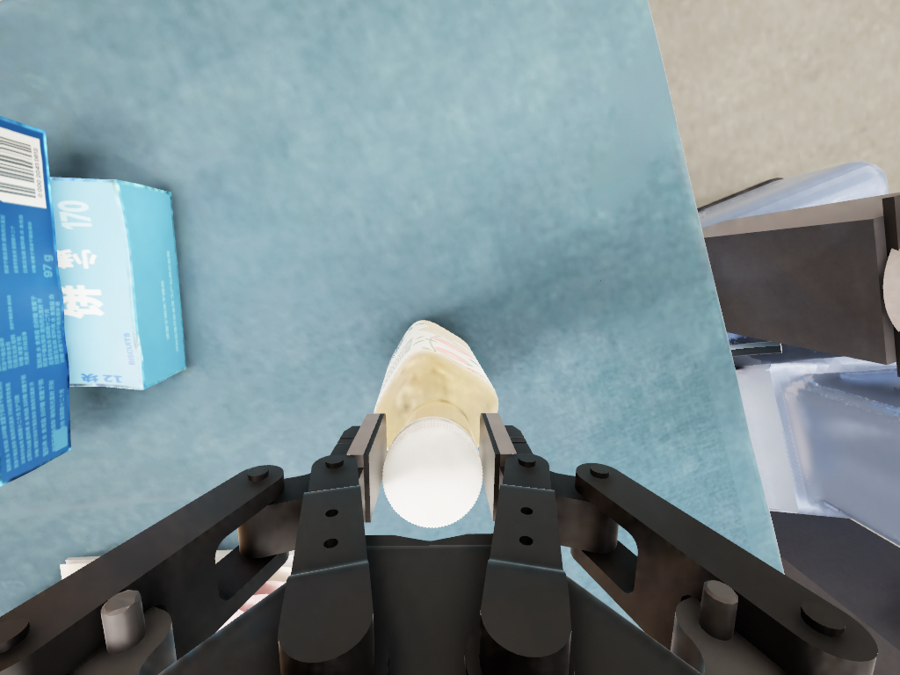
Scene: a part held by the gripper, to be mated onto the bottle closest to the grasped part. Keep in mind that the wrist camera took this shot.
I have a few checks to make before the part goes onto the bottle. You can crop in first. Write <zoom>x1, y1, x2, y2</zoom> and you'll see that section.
<zoom>330, 360, 520, 550</zoom>
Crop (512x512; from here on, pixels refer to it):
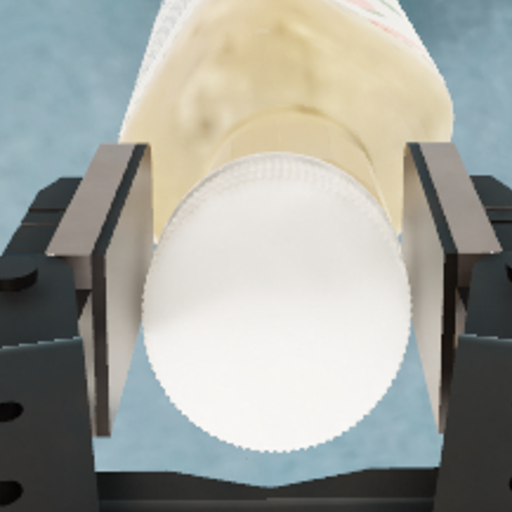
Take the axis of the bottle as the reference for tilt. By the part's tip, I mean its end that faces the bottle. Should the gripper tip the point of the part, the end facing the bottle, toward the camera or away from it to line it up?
Toward the camera
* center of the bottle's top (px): (295, 250)
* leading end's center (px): (278, 279)
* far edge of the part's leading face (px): (288, 411)
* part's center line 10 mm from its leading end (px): (277, 296)
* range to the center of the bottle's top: 17.5 cm
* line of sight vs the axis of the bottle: 26 degrees
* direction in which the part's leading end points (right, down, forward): [-0.04, 0.09, 1.00]
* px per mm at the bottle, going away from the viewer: 5.9
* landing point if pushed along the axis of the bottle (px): (276, 251)
